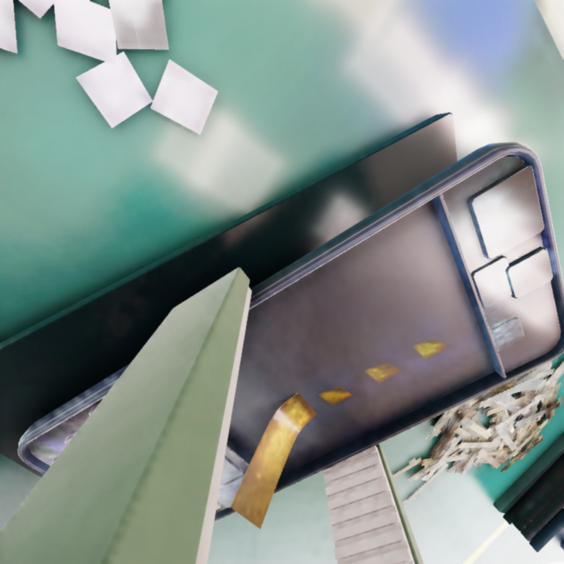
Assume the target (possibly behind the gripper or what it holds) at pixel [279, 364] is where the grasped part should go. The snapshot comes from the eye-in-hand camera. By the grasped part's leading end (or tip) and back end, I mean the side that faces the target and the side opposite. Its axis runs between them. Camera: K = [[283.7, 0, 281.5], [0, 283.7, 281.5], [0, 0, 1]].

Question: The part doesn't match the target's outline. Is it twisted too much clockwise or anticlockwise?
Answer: anticlockwise

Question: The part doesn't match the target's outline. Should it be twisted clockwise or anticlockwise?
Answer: clockwise

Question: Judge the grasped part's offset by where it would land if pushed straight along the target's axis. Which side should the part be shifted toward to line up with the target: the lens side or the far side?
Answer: the far side

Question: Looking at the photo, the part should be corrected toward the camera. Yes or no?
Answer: No

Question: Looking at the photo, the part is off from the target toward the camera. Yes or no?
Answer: Yes

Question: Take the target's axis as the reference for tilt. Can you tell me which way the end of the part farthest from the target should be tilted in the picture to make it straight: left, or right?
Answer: Right

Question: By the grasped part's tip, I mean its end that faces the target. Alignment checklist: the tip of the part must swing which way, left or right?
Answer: left
